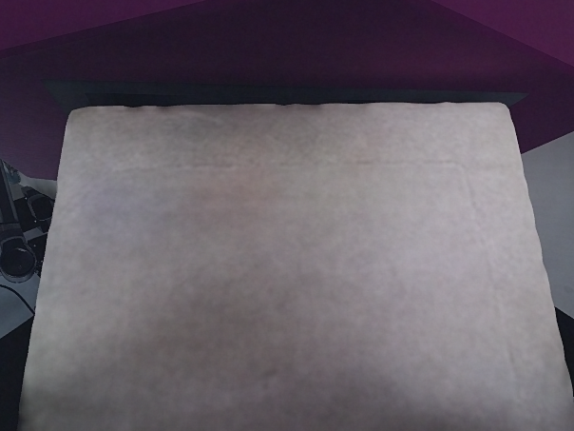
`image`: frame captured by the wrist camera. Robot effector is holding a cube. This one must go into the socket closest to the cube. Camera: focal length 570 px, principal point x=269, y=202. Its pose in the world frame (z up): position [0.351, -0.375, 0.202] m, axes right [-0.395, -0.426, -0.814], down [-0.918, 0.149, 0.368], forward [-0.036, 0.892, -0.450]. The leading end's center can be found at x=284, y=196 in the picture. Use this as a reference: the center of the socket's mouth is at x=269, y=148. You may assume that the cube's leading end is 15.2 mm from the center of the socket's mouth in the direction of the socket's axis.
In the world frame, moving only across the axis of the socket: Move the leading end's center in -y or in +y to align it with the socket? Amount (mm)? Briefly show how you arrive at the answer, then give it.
Move right ≈ -3.8 mm, along [-0.38, -0.44, -0.81]
Move away from the camera ≈ 11.8 mm, along [-0.19, 0.90, -0.40]
y: -3.8 × -0.44 + 11.8 × 0.9 = 12.3 mm
Final answer: +y, 12.3 mm
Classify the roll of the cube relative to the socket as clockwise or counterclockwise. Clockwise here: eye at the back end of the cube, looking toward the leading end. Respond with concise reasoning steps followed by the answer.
Across its leading end, its midline runs from x=120, y=199 to x=447, y=194
Matched to the socket, that would run from x=117, y=190 to x=441, y=202
So it's rolled about 7° counterclockwise
Final answer: counterclockwise
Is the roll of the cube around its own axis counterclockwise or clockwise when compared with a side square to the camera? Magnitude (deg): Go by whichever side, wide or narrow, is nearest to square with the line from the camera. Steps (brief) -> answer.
Across its leading end, its midline runs from x=120, y=199 to x=447, y=194
Square to the camera, that would run from x=122, y=201 to x=449, y=192
So it's rolled about 2° clockwise
Final answer: clockwise, 2 deg
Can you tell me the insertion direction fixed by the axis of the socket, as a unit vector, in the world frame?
[0.91, 0.00, -0.42]
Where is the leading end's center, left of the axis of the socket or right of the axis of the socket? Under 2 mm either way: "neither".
right
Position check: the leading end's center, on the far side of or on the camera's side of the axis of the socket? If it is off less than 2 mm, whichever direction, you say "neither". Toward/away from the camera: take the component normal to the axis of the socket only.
camera's side
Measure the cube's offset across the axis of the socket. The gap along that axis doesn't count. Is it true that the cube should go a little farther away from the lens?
Yes
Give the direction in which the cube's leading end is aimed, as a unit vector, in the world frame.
[0.82, 0.25, -0.51]
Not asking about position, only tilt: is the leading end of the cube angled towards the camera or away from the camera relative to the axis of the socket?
away
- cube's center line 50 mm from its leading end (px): x=290, y=413
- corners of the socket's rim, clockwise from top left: x=84, y=92, x=484, y=103, x=370, y=179, x=132, y=177
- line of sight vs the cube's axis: 65 deg
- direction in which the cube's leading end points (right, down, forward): [-0.02, -0.91, 0.42]
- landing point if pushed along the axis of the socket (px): x=283, y=136
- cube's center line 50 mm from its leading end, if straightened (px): x=288, y=410
